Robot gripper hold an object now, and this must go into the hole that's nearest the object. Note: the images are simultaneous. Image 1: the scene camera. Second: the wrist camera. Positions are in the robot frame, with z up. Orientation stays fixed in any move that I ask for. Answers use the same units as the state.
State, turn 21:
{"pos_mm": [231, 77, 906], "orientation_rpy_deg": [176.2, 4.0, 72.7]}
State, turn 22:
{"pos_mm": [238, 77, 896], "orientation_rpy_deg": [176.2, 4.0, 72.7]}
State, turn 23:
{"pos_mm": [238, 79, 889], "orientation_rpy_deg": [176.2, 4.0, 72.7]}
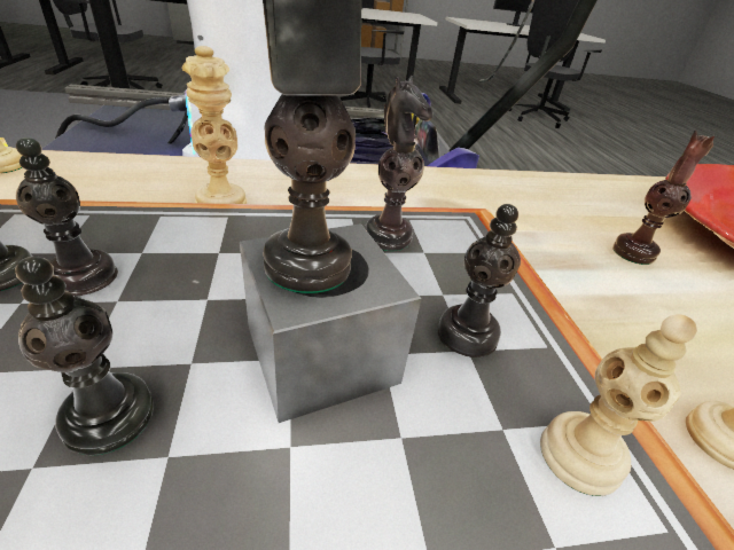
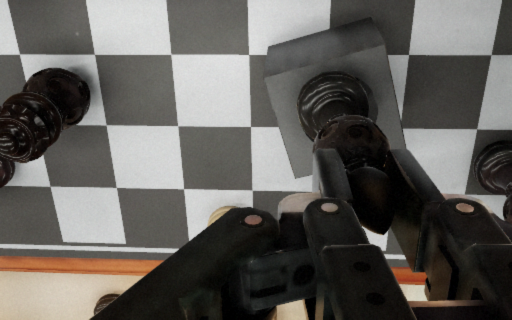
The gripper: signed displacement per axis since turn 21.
[7, 2, -17]

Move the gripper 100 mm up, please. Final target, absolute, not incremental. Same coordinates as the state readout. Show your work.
Now at [238, 79, 889]
Move by [0, 0, 100]
x: 238 + 0 = 238
y: 79 + 0 = 79
z: 889 + 100 = 989
Answer: [238, 79, 989]

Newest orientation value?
[176.2, 4.0, 72.7]
